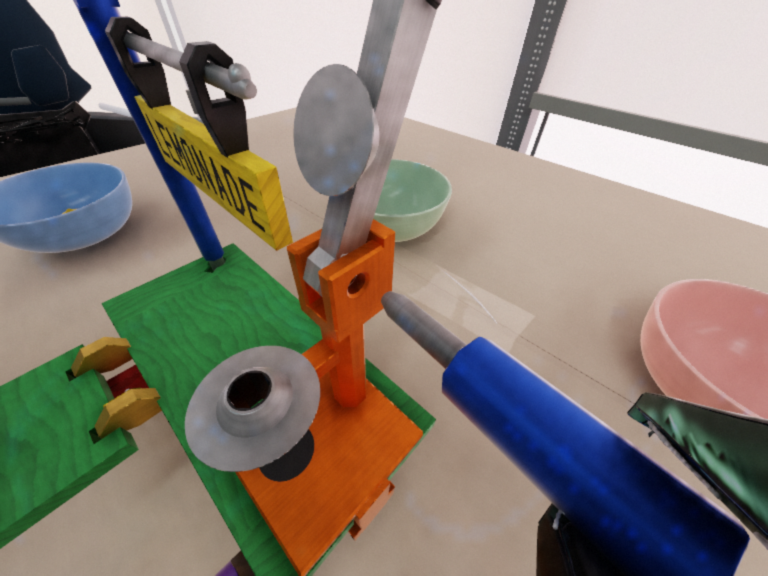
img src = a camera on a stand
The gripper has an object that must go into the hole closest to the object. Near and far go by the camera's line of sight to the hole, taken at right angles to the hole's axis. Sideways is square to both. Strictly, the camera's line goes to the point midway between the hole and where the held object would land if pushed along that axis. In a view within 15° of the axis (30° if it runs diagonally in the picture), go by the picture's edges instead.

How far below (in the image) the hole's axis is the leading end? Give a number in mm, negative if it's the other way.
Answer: -1.6
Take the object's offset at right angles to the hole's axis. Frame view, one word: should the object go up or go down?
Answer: down
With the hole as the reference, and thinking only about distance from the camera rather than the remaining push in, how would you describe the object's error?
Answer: Closer to the camera than the target
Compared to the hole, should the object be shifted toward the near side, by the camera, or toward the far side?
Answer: Toward the far side, 5.9 mm.
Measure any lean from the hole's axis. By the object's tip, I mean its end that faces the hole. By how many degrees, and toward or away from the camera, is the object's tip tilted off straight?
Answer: 15 degrees, away from the camera.
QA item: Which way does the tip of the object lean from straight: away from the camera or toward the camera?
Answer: The tip leans 15° away from the camera.
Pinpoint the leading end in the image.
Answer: [386, 297]
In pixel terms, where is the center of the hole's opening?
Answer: [358, 285]
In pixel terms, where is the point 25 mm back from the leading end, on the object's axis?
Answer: [468, 367]
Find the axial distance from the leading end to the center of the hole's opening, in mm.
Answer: 11.9
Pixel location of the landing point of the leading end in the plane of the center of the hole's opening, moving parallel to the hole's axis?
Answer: [352, 272]
